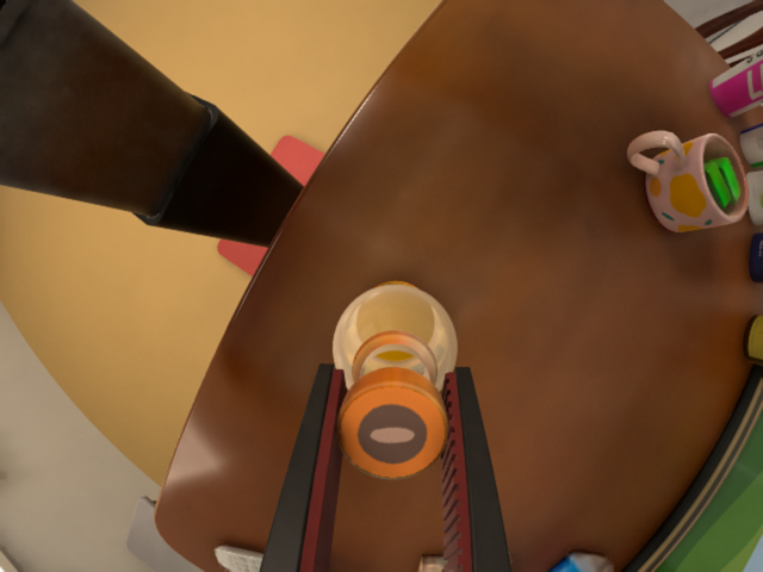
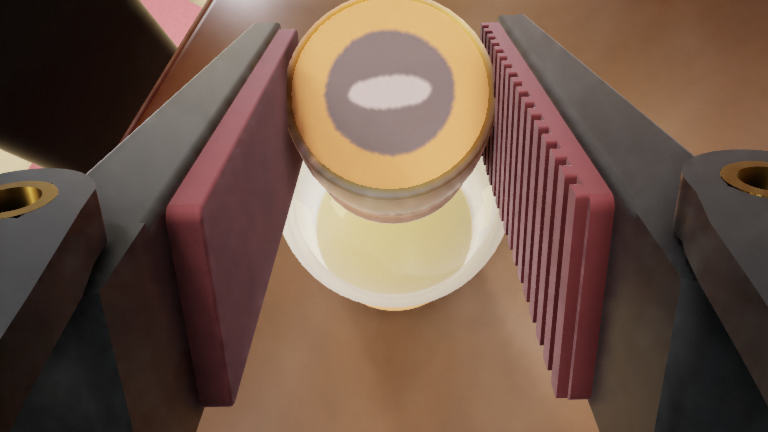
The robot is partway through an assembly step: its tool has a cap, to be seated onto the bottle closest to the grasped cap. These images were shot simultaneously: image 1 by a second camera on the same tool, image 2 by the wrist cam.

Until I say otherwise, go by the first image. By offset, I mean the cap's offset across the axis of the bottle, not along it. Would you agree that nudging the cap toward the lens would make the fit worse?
No

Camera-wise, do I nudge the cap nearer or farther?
nearer

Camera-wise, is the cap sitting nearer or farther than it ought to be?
farther
